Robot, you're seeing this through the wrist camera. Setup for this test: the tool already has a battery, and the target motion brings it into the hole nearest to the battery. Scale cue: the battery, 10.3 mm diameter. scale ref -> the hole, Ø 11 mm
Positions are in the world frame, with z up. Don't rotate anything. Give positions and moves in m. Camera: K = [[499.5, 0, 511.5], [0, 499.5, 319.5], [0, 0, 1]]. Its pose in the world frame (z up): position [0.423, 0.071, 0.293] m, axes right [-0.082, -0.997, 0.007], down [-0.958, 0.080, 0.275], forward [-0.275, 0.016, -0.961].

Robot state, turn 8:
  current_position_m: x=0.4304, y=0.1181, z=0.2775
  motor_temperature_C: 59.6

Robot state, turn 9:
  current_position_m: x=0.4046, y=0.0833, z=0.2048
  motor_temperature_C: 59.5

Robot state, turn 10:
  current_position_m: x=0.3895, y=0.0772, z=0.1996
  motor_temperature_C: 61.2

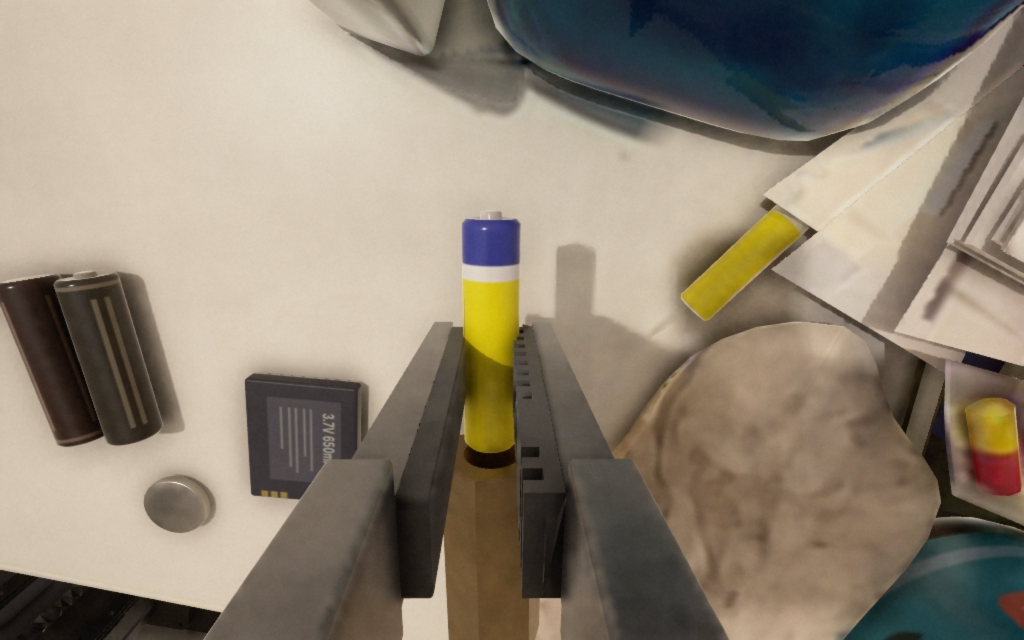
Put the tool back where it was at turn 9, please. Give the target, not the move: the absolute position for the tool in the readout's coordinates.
x=0.4046, y=0.0833, z=0.2048
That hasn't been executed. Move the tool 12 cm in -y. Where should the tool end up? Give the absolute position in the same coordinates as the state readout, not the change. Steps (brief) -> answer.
Now at x=0.3895, y=0.0772, z=0.1996
Move by x=0.0000, y=-0.1200, z=0.0000
x: 0.3895 + 0.0000 = 0.3895
y: 0.0772 - 0.1200 = -0.0428
z: 0.1996 + 0.0000 = 0.1996
Final answer: x=0.3895, y=-0.0428, z=0.1996
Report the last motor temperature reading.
61.2 C
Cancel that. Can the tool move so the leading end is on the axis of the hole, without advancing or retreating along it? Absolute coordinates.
x=0.3895, y=0.0769, z=0.2016
